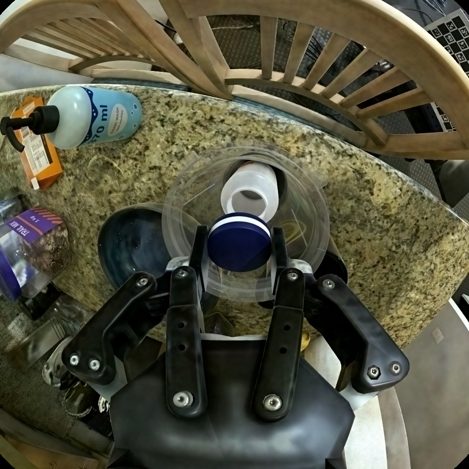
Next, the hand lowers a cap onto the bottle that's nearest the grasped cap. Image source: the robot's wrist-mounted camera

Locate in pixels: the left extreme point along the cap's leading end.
(208, 231)
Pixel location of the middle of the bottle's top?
(246, 208)
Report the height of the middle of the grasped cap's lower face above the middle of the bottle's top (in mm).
34.4
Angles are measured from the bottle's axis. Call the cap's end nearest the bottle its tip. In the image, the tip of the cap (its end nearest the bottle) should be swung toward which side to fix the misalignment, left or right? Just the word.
right
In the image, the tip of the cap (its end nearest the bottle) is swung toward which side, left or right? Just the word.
left
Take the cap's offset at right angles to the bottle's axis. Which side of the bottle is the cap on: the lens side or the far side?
the far side
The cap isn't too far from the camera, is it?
Yes, it is.
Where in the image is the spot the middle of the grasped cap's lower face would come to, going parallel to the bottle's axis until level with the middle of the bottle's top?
(245, 217)
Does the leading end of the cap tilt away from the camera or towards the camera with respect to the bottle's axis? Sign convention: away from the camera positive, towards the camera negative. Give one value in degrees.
-14
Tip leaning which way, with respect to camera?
Toward the camera.
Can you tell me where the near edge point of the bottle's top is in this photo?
(252, 189)
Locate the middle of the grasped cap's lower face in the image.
(239, 237)
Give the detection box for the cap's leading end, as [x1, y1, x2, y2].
[208, 211, 271, 258]
